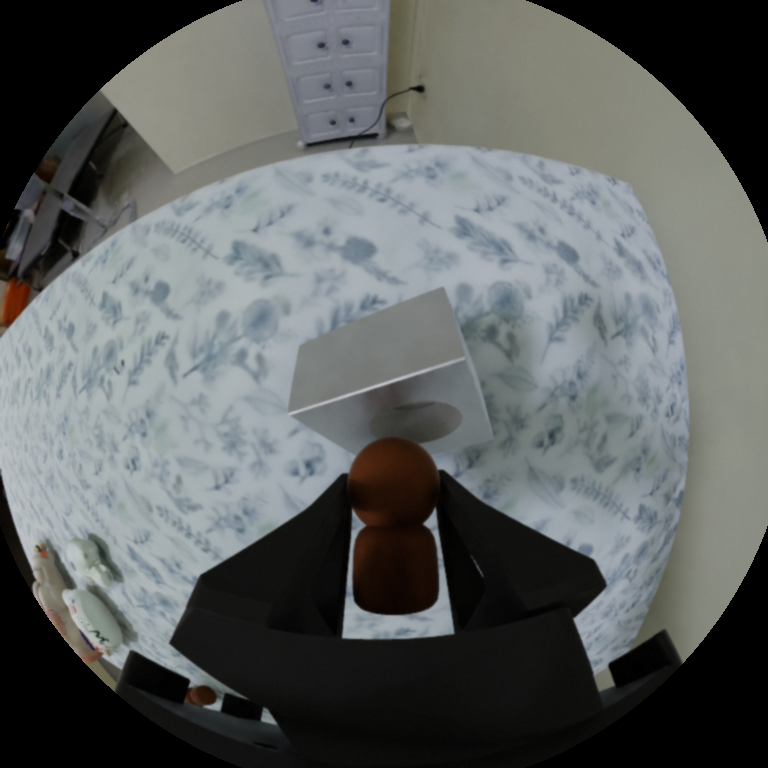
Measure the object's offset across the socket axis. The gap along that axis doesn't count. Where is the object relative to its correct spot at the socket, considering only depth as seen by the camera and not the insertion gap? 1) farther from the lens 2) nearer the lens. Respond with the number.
1
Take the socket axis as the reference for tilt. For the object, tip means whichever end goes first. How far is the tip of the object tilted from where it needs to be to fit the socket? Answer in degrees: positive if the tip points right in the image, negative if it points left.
+2°
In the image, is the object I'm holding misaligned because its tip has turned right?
Yes
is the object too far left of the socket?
yes
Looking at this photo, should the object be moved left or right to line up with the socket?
It should be moved right.
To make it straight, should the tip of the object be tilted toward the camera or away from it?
The tip should be tilted 8° away from the camera.
